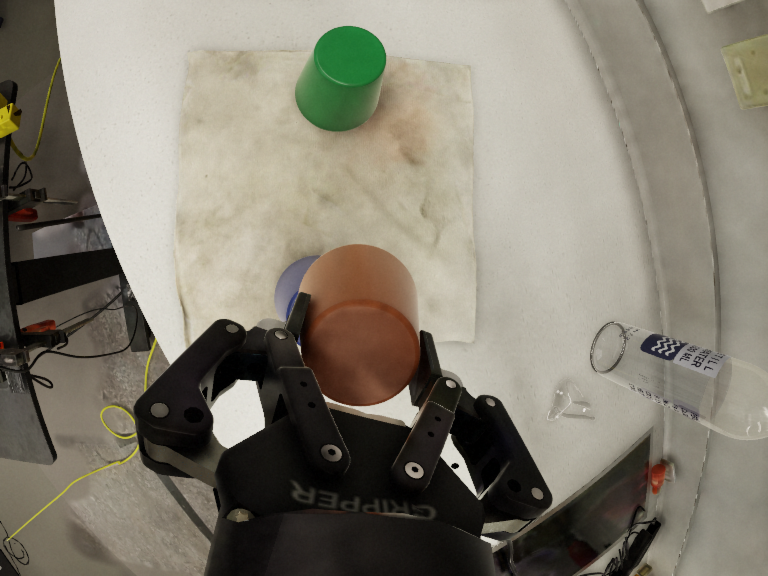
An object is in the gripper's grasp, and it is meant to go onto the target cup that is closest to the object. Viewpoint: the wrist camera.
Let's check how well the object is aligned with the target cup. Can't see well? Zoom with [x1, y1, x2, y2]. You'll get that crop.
[230, 190, 460, 420]
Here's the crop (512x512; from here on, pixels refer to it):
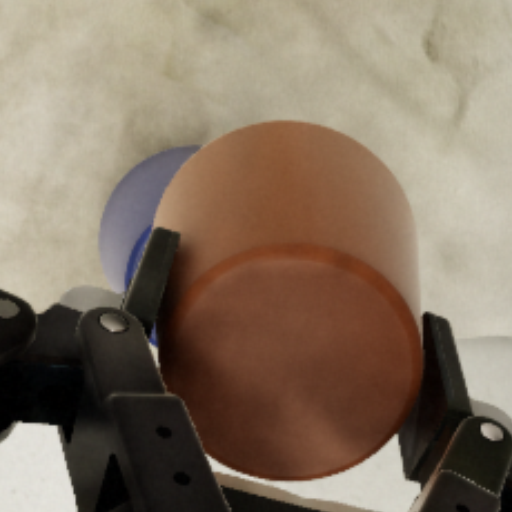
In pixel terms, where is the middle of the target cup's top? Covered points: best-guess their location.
(211, 286)
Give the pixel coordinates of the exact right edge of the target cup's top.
(294, 282)
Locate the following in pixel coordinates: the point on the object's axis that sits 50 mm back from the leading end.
(288, 315)
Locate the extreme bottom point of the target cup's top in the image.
(214, 366)
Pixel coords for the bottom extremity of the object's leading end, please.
(286, 372)
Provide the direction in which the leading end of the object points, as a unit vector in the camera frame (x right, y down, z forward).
[-0.09, -0.26, 0.96]
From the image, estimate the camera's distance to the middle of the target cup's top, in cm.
25.6 cm
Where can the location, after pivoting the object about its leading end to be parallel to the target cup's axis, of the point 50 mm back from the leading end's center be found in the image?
(321, 291)
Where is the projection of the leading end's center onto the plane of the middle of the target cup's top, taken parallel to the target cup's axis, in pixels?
(275, 242)
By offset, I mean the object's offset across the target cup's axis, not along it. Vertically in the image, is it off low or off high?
High
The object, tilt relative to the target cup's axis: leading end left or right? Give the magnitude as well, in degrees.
Right, 9 degrees
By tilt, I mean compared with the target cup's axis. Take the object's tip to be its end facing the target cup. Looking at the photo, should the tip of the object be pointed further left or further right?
It should be pointed further left.
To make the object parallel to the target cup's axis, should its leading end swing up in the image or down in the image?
Down
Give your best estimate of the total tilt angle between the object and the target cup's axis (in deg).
11 degrees
